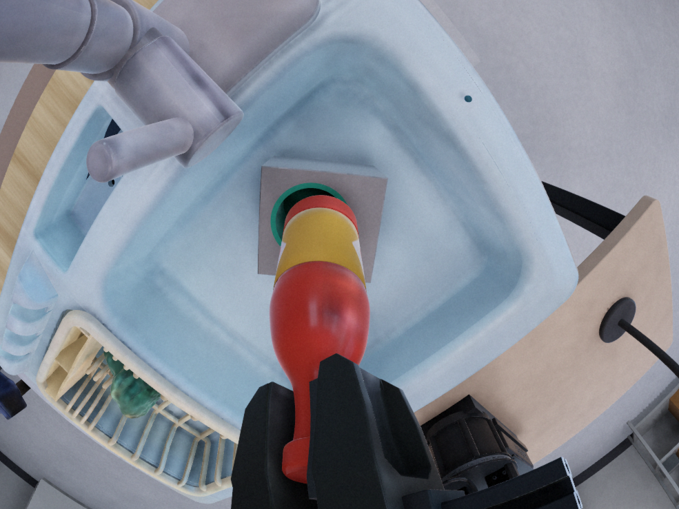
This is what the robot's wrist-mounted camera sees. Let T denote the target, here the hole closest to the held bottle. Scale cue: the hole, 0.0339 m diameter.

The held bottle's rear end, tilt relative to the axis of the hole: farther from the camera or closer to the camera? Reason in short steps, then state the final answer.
Leading end at (320, 225)
50 mm back along its center line: (319, 302)
If it were straight, that would be at (321, 274)
The difference has a component of 29.9 px farther from the camera
At about 2.63 px/mm, that's 29.9 / 2.63 = 11.4 mm
Its rear end leans asin(11.4 / 50) = 13° that way, so its leading end points closer to the camera
So: farther

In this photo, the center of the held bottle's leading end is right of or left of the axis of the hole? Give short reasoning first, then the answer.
Leading end at (320, 225), hole at (310, 222)
Gap along the axis ≈ 5.5 mm
Pushed straight in, it lands at (320, 222)
Its miss has a component of 9.9 px right
Scale that way ≈ 2.09 px/mm
Offset = 9.9 / 2.09 = 4.7 mm
So: right

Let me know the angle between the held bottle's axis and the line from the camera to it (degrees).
31

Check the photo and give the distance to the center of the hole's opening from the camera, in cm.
15.8 cm

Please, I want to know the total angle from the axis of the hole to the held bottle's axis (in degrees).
13
